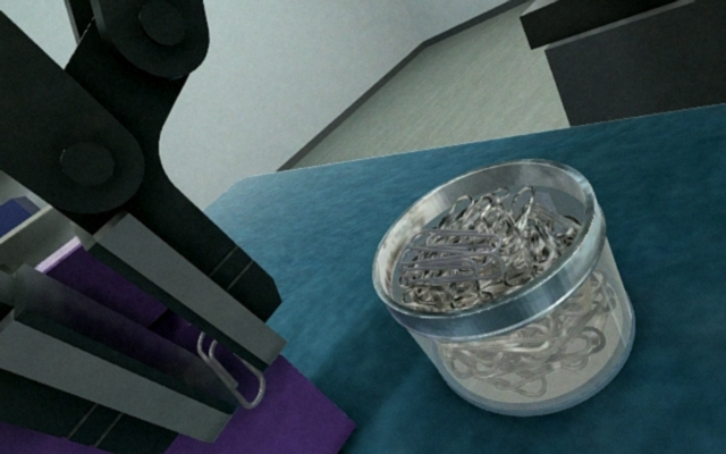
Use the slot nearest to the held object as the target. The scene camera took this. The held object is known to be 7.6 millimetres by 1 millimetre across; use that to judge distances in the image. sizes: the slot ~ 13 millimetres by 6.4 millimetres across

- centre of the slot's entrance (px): [171, 324]
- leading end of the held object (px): [202, 333]
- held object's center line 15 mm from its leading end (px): [229, 361]
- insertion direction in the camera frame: [-0.58, -0.06, 0.81]
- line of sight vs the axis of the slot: 19 degrees
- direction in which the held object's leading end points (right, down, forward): [-0.68, -0.19, 0.71]
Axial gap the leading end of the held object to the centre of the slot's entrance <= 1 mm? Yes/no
yes
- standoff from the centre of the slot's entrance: 0.9 mm
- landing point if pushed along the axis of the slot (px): [201, 332]
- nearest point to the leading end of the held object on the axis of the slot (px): [172, 325]
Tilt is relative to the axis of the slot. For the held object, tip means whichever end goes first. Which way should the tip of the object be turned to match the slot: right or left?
Right
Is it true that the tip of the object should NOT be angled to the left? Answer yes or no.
yes
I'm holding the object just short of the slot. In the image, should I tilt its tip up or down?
Down
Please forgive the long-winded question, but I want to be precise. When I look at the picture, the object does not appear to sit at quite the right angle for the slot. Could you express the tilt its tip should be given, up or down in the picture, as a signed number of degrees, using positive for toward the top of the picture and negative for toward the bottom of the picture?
-8°
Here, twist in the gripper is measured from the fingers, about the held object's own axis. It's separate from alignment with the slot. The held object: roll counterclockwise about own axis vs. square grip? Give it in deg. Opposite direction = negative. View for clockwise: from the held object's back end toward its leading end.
15
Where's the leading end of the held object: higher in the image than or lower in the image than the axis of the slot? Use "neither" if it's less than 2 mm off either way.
lower
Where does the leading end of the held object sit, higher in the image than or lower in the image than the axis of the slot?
lower
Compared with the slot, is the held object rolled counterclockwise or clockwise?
counterclockwise
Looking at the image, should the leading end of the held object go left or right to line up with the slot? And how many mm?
6.3 mm left
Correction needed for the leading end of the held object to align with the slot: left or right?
left
